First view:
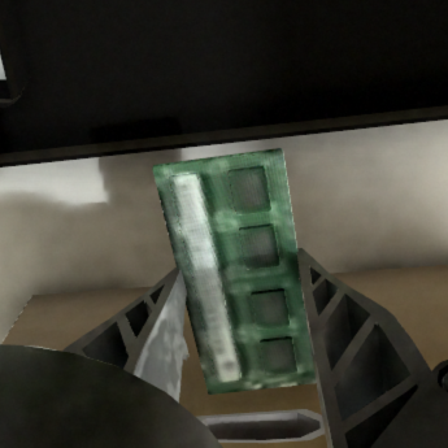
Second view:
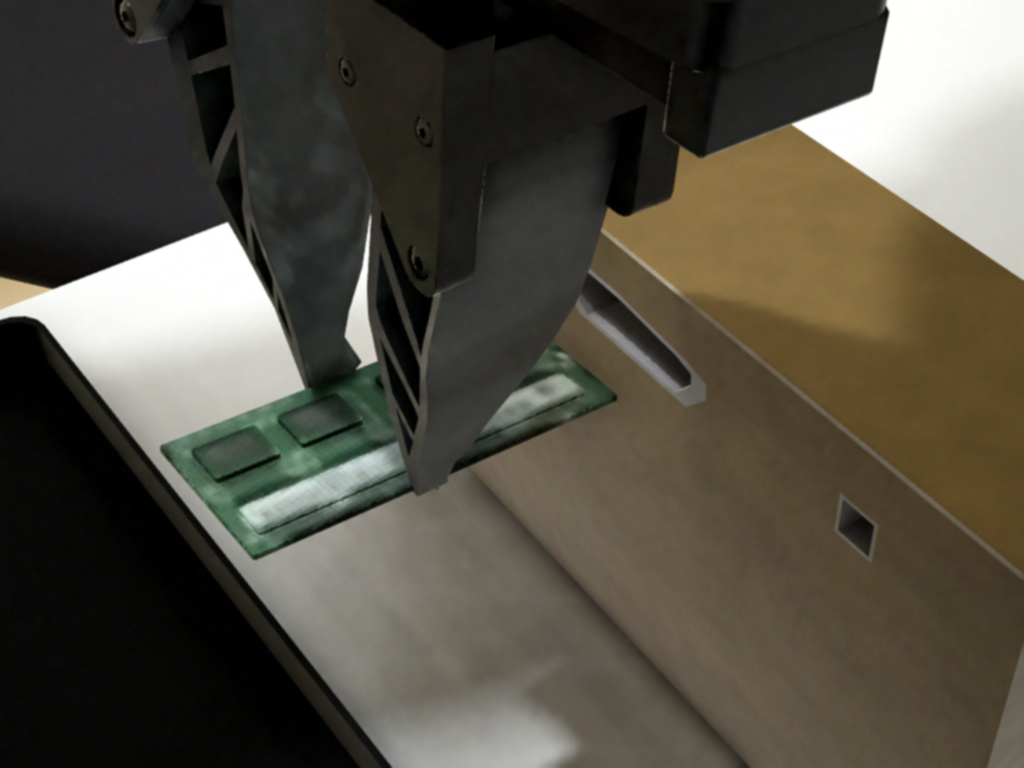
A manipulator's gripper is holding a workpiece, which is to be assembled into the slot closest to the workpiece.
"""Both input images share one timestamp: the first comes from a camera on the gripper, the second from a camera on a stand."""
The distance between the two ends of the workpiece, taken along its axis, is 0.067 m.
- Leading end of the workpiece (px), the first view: (262, 388)
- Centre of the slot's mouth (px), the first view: (254, 427)
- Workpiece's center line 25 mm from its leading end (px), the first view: (247, 311)
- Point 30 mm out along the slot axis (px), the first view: (243, 330)
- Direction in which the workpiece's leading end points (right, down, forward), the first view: [0.14, 0.89, 0.44]
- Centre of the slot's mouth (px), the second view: (626, 328)
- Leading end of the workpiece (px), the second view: (564, 352)
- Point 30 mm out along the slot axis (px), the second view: (475, 397)
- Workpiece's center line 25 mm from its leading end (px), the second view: (440, 403)
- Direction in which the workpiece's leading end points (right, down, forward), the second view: [0.80, -0.33, 0.50]
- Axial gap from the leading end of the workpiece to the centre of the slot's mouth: 0.0107 m
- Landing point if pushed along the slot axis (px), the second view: (616, 328)
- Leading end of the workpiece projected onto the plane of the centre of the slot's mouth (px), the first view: (265, 420)

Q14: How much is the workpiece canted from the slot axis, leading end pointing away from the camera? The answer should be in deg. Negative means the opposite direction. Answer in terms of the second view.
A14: 6.1

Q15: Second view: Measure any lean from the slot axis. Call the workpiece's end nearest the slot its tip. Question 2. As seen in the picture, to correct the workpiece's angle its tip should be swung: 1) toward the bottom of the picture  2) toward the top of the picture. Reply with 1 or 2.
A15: 2

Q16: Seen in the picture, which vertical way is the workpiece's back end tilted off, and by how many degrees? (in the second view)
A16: Up, 1.7°

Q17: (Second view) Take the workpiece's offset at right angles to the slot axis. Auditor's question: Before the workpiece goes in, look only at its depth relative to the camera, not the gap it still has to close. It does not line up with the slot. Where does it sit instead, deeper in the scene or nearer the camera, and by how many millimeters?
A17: Deeper in the scene, 3.6 mm
